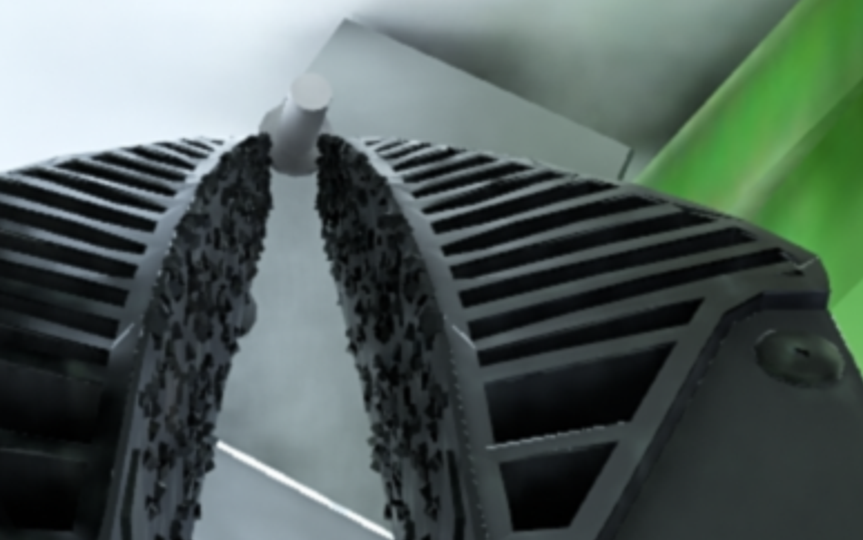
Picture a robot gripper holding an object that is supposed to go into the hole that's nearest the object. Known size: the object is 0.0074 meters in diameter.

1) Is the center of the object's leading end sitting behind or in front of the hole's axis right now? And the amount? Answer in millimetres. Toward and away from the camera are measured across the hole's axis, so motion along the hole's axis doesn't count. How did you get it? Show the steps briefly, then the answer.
Leading end at (293, 146), hole at (219, 309)
Gap along the axis ≈ 25.6 mm
Pushed straight in, it lands at (258, 301)
Its miss has a component of 15.4 px away from the viewer
Scale that way ≈ 7.75 px/mm
Offset = 15.4 / 7.75 = 2.0 mm
Final answer: 2.0 mm behind
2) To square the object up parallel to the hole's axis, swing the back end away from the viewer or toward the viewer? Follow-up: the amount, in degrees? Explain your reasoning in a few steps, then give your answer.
Leading end at (293, 146)
10 mm back along its center line: (309, 96)
If it were straight, that would be at (309, 74)
The difference has a component of 19.3 px toward the viewer
At about 7.96 px/mm, that's 19.3 / 7.96 = 2.4 mm
Its back end leans asin(2.4 / 10) = 14° that way, so its leading end points away from the viewer
Final answer: 14° away
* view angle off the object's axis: 28°
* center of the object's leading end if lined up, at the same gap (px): (249, 153)
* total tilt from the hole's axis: 14°
